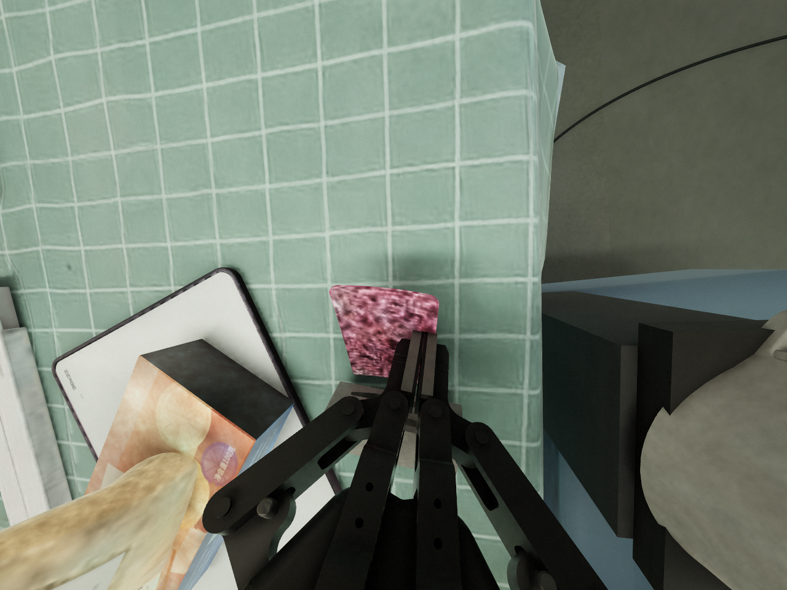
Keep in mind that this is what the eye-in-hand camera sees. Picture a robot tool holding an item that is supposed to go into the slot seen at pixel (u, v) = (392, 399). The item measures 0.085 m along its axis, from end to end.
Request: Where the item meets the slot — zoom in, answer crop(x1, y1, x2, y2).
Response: crop(210, 230, 480, 500)
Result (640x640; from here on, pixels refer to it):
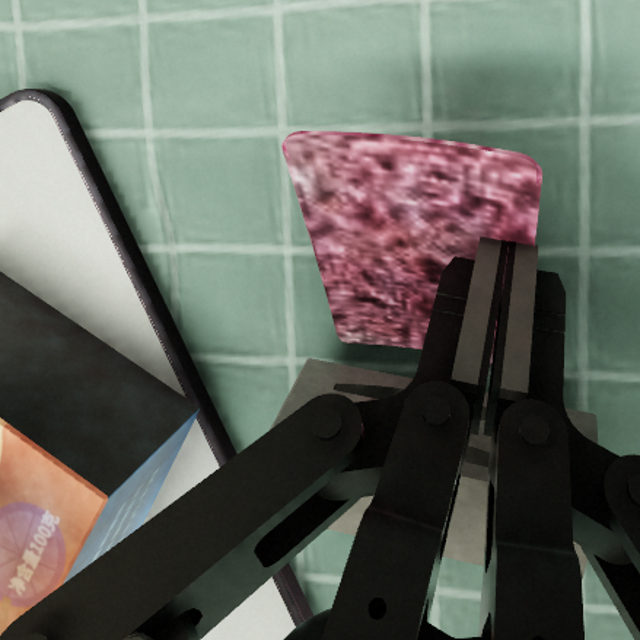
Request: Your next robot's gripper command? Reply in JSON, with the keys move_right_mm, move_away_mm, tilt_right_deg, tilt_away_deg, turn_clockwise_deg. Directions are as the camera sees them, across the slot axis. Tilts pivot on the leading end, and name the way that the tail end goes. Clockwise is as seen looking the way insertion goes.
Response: {"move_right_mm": 1.8, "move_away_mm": -12.9, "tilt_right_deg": 5, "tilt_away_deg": 18, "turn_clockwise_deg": 0}
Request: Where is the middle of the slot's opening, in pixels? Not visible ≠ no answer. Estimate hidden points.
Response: [431, 401]
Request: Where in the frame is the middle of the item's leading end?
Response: [428, 352]
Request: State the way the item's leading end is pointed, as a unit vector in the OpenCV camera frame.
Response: [0.04, 0.73, 0.69]
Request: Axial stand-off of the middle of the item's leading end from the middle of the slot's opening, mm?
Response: 6 mm
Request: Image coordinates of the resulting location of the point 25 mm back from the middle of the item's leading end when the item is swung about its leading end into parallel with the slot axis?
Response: [433, 285]
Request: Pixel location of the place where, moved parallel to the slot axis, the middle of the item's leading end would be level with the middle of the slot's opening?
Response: [427, 367]
